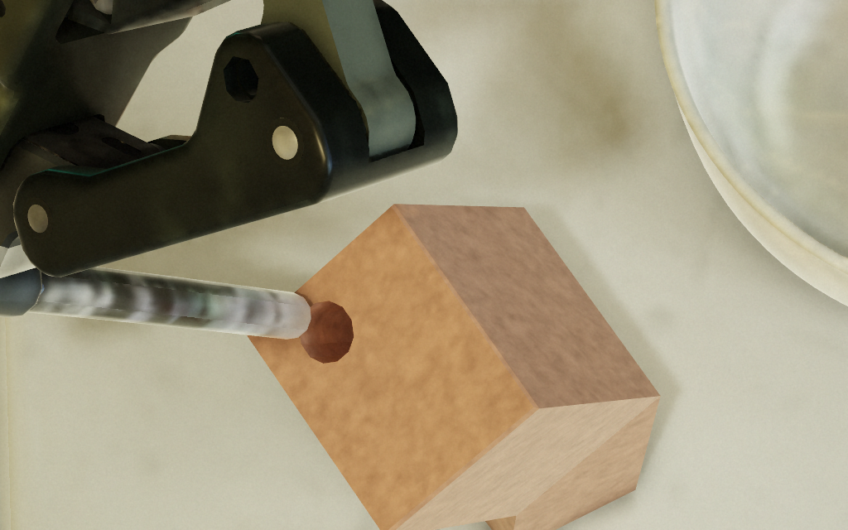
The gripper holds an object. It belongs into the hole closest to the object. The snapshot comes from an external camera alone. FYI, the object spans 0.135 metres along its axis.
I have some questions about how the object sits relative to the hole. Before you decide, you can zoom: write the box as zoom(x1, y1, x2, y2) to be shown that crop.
zoom(190, 240, 390, 440)
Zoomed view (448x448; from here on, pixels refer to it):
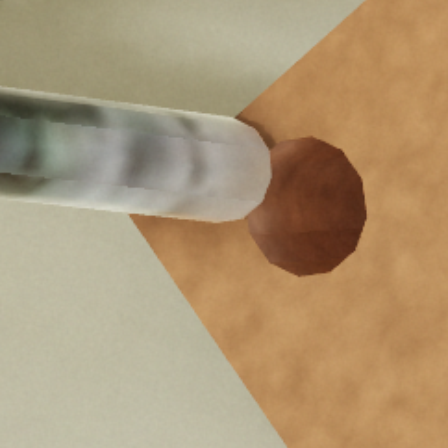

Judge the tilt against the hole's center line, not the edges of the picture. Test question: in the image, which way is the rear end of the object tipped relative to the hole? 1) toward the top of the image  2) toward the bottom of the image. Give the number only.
1

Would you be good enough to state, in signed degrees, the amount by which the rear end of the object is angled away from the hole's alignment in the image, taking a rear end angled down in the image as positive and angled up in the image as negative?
-4°

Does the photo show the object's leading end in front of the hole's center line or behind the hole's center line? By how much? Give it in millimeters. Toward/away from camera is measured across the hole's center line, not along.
4.4 mm behind

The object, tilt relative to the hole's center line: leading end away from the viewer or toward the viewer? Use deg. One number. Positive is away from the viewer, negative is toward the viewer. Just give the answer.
-2

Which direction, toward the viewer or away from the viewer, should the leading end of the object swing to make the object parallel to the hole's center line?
away

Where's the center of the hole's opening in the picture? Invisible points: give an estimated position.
(305, 206)

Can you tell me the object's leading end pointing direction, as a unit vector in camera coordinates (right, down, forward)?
[0.48, 0.07, 0.88]

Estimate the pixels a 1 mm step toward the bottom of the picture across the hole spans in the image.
12.6

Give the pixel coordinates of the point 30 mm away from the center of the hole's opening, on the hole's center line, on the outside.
(121, 215)

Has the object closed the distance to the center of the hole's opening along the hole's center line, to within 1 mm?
no

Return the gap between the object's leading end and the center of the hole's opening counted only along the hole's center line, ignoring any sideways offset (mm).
3.7

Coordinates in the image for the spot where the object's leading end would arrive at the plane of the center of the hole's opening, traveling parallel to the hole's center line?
(255, 170)
